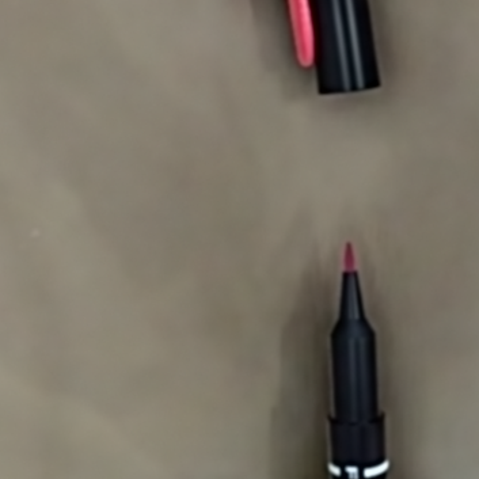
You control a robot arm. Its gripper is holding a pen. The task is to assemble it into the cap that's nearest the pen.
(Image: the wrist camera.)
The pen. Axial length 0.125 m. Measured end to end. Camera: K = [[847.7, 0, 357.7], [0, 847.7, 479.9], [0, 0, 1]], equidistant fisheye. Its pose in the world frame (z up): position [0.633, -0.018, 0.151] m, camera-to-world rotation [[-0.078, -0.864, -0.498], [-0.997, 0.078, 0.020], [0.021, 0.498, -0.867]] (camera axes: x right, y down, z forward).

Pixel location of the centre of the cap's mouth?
(349, 90)
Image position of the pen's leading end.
(348, 241)
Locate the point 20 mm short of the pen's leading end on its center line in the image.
(353, 353)
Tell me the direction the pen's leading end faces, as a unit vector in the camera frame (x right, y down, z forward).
[-0.04, -0.92, -0.38]
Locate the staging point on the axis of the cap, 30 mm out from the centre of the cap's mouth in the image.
(372, 258)
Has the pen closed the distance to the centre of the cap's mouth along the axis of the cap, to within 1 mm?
No
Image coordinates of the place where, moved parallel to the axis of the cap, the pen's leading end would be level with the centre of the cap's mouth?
(327, 94)
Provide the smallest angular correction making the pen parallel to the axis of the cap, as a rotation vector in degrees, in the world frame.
[0, -7, 5]
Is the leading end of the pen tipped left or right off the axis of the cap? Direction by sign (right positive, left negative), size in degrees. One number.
5
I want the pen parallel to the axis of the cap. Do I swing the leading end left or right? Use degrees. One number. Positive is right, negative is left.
-5
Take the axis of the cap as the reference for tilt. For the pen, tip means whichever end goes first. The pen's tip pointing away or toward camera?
away
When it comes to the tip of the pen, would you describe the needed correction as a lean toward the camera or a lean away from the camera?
Toward
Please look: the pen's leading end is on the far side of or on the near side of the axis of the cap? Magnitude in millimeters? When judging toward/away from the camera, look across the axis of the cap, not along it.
Hard to tell from this view: somewhere between 11 mm to the near side and 4 mm to the far side. A closer look or another angle would help.
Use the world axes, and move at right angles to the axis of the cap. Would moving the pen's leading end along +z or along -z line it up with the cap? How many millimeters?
Can't tell exactly from this view: probably between 7 mm -z and 9 mm +z. A closer look or another angle would help.
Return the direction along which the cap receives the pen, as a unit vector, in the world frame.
[1.00, 0.05, 0.00]
